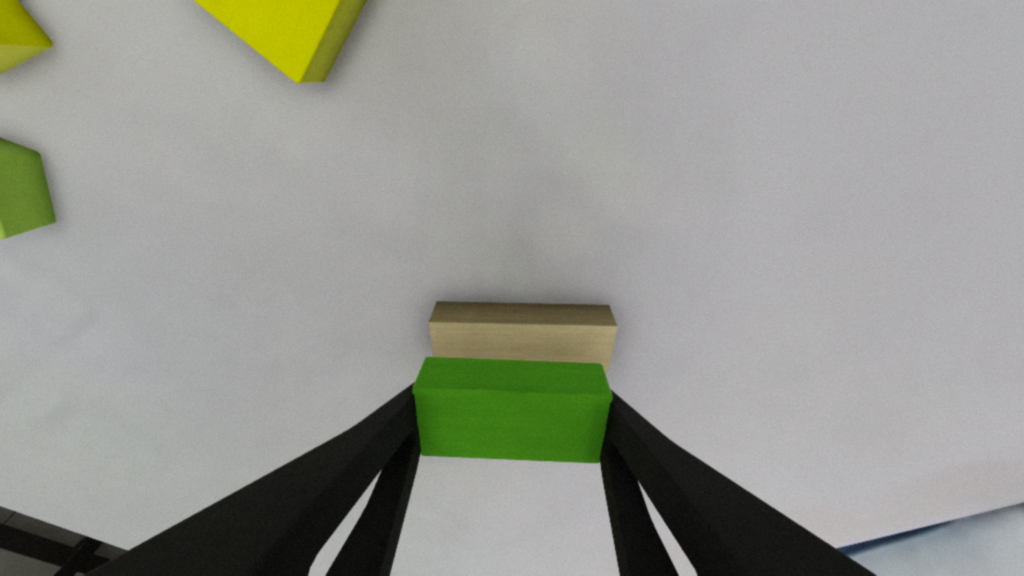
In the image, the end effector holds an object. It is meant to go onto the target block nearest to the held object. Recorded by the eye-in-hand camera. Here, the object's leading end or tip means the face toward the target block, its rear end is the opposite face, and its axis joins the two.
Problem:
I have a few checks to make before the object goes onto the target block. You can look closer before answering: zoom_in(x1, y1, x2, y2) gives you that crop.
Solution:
zoom_in(320, 180, 650, 510)
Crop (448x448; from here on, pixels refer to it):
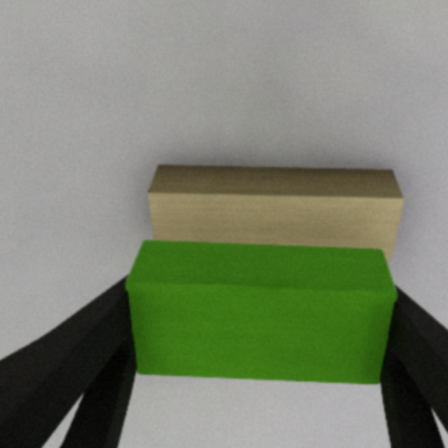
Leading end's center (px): (261, 289)
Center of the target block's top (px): (274, 228)
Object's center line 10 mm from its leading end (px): (259, 320)
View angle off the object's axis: 42°
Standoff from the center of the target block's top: 26 mm
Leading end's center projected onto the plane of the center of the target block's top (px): (262, 220)
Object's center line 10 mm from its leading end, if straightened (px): (260, 323)
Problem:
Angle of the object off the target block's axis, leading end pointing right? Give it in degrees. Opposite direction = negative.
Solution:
1
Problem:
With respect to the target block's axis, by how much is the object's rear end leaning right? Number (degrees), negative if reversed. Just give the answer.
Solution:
-1
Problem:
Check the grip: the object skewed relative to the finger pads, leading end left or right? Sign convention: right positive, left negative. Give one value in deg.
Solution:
0
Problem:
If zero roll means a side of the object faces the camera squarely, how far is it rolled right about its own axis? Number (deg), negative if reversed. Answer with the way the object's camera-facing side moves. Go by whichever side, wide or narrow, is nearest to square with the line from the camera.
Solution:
0
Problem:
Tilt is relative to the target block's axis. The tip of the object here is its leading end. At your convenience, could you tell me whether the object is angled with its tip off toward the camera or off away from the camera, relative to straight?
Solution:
Away
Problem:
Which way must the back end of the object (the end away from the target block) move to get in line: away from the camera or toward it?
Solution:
Away from the camera
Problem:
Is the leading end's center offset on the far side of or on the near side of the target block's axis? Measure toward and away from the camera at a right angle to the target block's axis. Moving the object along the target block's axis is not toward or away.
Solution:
Near side
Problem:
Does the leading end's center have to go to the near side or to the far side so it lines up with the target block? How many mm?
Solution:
Far side, 3 mm
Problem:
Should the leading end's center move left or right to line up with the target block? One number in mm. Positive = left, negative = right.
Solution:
-4
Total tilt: 6°
